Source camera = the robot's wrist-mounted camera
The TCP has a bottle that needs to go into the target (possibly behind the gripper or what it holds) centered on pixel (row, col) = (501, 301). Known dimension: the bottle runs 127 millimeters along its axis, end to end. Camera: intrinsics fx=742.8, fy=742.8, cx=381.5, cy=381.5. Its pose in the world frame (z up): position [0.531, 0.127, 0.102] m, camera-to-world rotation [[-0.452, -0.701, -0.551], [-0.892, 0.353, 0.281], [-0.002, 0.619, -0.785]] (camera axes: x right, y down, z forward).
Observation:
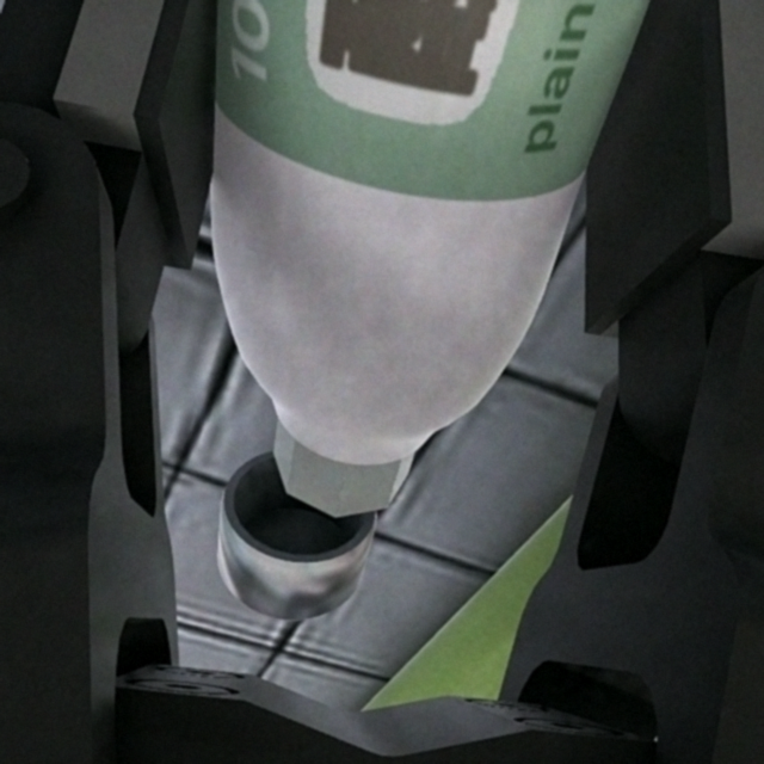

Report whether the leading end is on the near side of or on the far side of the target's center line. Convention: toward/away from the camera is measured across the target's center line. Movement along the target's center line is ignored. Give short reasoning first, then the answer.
Leading end at (341, 463), target at (301, 501)
Gap along the axis ≈ 12.7 mm
Pushed straight in, it lands at (331, 520)
Its miss has a component of 14.4 px to the near side
Scale that way ≈ 4.71 px/mm
Offset = 14.4 / 4.71 = 3.1 mm
So: near side

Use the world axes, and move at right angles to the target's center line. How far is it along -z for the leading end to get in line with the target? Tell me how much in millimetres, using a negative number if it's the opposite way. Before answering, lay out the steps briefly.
Move right ≈ -5.2 mm, along [-0.59, -0.81, 0.05]
Move to the far side ≈ 3.1 mm, along [-0.04, -0.03, -1.00]
z: -5.2 × 0.05 + 3.1 × -1.0 = -3.4 mm
So: +3.4

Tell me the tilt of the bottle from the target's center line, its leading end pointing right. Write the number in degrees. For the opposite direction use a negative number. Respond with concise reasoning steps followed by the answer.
Leading end at (341, 463)
50 mm back along its center line: (404, 143)
If it were straight, that would be at (400, 130)
The difference has a component of 4.8 px right
At about 9.47 px/mm, that's 4.8 / 9.47 = 0.5 mm
Its back end leans asin(0.5 / 50) = 1° that way, so its leading end points left
So: -1

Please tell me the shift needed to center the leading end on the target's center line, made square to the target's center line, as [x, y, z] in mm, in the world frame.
[2.9, 4.1, -3.3]

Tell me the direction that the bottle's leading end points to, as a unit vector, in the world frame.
[-0.80, 0.59, -0.06]

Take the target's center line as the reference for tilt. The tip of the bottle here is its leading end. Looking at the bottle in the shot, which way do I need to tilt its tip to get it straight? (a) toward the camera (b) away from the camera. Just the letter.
a

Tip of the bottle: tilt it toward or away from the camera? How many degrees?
Toward, 4°

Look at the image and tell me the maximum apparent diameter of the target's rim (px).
134 px

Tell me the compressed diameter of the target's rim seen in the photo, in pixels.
99 px

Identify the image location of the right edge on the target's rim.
(367, 511)

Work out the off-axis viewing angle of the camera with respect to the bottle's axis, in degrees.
42°

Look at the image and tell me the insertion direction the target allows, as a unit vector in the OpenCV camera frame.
[-0.16, 0.78, 0.60]

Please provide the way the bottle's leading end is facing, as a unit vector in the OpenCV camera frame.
[-0.17, 0.74, 0.65]

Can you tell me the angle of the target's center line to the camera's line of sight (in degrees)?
43°
